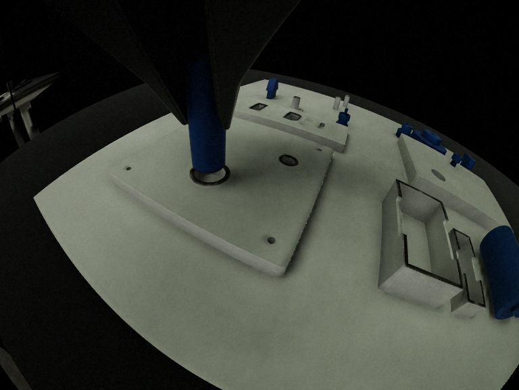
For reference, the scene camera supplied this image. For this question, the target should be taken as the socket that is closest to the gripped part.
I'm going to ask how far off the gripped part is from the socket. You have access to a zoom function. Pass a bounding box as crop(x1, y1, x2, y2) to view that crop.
crop(110, 0, 340, 230)
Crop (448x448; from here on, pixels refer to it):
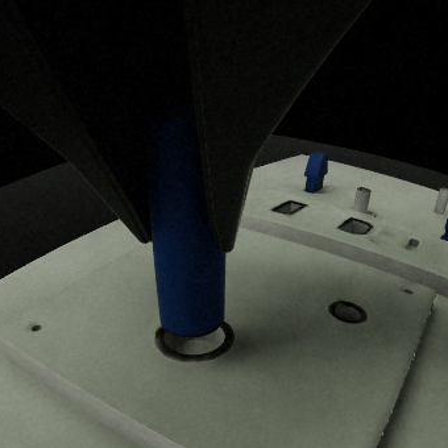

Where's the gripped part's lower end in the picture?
(192,317)

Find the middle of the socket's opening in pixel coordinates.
(194,335)

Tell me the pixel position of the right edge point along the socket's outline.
(225,334)

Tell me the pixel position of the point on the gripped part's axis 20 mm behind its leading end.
(189,245)

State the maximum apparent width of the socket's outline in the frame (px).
62

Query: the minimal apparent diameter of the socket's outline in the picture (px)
37

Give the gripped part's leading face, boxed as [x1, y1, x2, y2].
[160, 298, 224, 339]

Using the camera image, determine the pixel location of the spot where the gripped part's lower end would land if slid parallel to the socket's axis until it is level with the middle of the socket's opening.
(193,356)

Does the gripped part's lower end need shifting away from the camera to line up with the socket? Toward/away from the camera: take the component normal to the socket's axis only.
Yes

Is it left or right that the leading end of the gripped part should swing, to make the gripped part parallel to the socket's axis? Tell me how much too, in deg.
1° left

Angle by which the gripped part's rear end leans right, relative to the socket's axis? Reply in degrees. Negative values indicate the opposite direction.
-1

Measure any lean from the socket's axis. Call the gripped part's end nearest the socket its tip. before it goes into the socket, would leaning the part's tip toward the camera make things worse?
no
